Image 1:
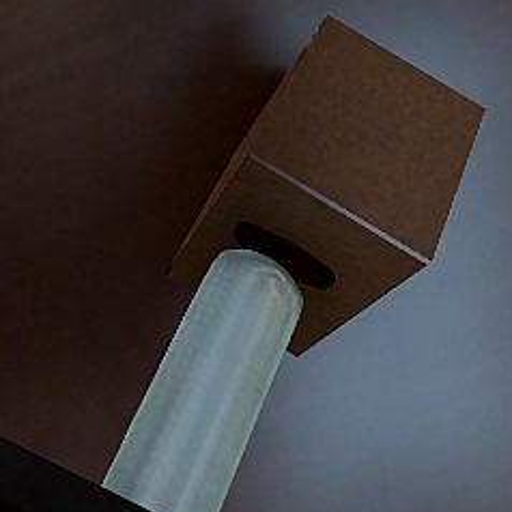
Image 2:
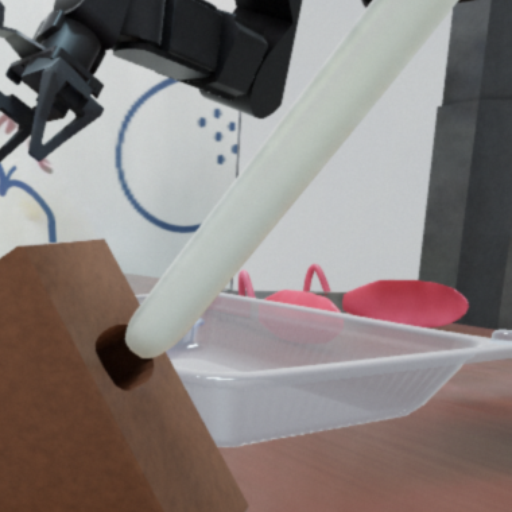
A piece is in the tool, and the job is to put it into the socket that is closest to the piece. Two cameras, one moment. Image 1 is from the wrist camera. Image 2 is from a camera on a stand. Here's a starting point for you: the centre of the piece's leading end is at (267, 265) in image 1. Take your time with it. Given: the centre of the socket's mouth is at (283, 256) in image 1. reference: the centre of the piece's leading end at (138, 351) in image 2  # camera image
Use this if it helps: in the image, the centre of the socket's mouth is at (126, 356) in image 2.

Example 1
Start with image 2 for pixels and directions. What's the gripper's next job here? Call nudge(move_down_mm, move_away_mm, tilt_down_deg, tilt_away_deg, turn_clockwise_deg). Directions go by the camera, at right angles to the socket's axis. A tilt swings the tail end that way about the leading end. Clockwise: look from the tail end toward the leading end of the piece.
nudge(-0.2, 1.9, 23, 2, 0)
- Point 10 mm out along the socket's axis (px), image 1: (261, 302)
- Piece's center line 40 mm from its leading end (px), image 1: (188, 434)
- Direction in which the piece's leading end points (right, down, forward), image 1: [0.34, -0.41, 0.85]
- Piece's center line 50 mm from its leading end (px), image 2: (357, 69)
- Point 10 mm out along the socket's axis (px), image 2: (177, 329)
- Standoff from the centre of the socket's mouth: 3.1 mm
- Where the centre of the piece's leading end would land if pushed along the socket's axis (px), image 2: (123, 359)
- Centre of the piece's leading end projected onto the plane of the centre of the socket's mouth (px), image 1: (274, 251)
